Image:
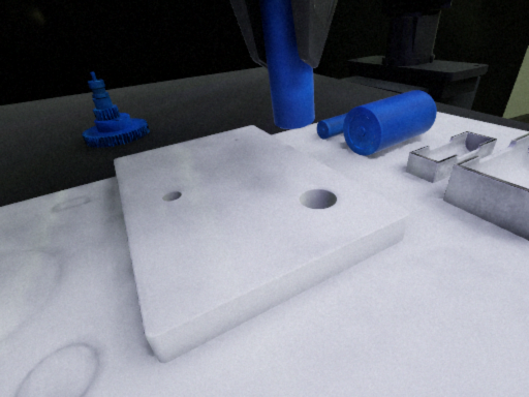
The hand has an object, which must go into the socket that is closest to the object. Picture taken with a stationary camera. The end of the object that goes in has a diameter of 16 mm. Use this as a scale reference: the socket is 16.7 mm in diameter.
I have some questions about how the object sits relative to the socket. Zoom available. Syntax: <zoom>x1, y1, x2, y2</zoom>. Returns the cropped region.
<zoom>150, 0, 430, 280</zoom>
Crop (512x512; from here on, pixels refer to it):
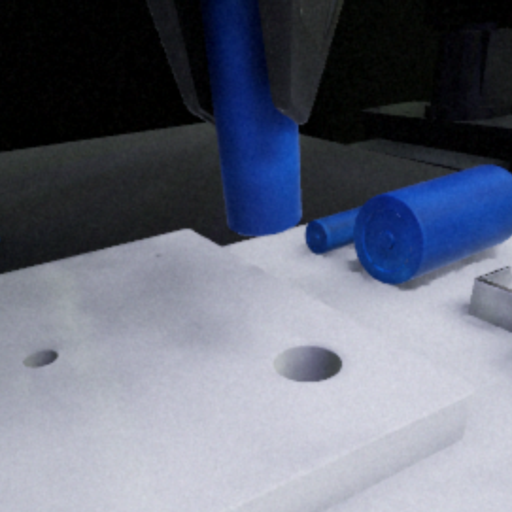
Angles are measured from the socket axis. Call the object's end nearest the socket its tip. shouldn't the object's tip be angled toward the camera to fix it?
yes
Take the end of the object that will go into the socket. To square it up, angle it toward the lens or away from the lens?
Toward the lens
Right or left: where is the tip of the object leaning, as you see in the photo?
right
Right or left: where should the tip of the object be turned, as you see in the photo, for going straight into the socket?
left
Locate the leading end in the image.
(264, 221)
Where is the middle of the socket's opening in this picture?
(306, 362)
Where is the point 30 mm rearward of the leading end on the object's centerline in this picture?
(252, 65)
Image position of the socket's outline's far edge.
(305, 345)
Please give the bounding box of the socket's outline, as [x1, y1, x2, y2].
[273, 345, 341, 381]
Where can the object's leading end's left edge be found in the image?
(227, 224)
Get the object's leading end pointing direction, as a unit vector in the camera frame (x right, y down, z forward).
[0.13, 0.79, 0.60]
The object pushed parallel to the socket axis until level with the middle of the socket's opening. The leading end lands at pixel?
(268, 361)
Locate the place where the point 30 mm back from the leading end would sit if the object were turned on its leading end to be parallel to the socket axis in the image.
(260, 63)
